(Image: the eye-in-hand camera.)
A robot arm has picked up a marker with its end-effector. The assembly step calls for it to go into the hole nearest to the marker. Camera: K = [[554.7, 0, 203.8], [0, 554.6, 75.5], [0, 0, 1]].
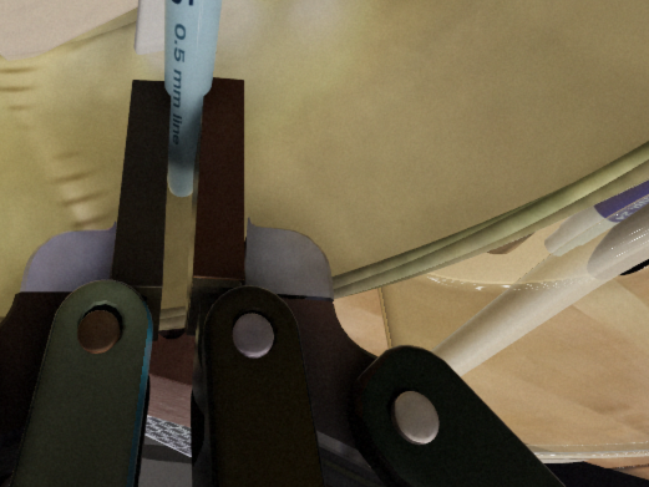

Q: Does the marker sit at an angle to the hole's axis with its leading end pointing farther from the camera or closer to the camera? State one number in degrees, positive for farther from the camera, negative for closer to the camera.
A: -2
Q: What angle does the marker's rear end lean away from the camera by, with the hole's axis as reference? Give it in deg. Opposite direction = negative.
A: +2
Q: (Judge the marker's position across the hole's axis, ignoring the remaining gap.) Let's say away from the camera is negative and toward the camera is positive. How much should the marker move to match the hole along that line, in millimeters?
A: +2.3 mm
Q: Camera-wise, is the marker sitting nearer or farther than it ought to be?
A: farther
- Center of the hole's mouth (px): (171, 321)
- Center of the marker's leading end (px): (181, 187)
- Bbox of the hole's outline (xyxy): [154, 304, 188, 339]
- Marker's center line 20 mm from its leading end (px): (185, 128)
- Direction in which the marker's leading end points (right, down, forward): [-0.07, 0.70, 0.71]
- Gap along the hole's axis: 73.5 mm
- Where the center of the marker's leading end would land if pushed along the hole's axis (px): (170, 313)
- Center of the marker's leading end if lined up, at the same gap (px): (183, 197)
